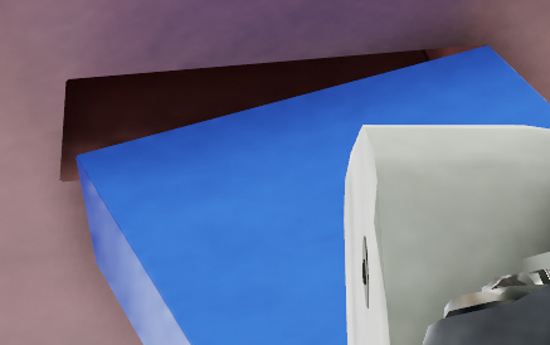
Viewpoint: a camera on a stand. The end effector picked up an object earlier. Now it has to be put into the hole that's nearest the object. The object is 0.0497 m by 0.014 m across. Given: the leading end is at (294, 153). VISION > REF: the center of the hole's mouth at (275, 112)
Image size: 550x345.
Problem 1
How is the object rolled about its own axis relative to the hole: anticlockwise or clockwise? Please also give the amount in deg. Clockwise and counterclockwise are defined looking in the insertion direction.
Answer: Anticlockwise, 10 degrees
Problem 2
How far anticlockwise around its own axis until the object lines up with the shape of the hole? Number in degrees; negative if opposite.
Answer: -10
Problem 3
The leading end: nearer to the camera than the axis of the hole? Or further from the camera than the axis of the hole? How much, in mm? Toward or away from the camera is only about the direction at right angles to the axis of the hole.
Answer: Further, 0.5 mm
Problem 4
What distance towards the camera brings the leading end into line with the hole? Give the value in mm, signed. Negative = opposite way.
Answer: 0.5
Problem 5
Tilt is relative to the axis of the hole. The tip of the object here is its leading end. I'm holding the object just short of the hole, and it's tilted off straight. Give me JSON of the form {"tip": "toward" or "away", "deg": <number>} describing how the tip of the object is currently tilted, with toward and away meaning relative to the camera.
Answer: {"tip": "away", "deg": 13}
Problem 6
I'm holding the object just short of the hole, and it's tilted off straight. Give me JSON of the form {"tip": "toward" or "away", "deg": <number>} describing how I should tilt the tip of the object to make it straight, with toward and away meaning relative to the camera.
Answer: {"tip": "toward", "deg": 13}
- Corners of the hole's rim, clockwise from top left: (66, 79), (489, 44), (472, 143), (59, 182)
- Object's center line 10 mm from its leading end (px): (321, 187)
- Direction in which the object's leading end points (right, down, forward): [-0.29, -0.36, 0.89]
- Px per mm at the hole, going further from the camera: 6.5
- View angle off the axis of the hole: 41 degrees
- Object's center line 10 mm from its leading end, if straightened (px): (318, 208)
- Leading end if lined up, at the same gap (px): (292, 150)
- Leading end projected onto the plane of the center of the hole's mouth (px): (277, 115)
